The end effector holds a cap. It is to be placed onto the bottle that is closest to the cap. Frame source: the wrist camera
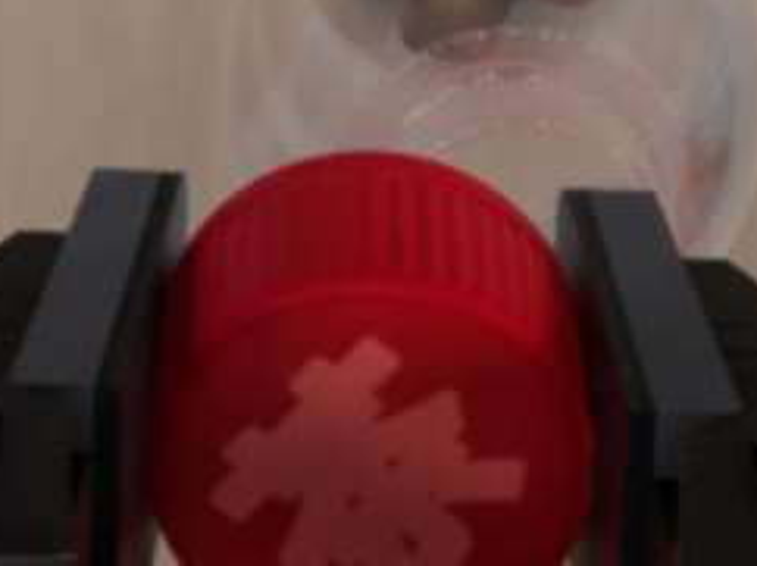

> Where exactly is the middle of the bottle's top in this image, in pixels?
[524, 276]
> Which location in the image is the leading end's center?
[369, 336]
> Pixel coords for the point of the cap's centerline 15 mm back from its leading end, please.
[367, 470]
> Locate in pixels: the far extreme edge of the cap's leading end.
[373, 514]
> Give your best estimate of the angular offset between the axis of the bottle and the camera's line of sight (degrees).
18°
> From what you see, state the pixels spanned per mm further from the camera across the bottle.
12.7
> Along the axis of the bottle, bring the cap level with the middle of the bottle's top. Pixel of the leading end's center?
[375, 268]
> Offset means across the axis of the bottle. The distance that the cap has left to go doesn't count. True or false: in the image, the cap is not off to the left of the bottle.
False
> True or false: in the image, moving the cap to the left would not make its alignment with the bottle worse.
False
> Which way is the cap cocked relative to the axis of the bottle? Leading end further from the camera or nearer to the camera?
nearer
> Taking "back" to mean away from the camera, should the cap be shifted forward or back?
back
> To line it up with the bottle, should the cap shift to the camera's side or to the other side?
the other side
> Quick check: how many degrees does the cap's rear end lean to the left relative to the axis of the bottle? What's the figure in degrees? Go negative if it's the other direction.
-1
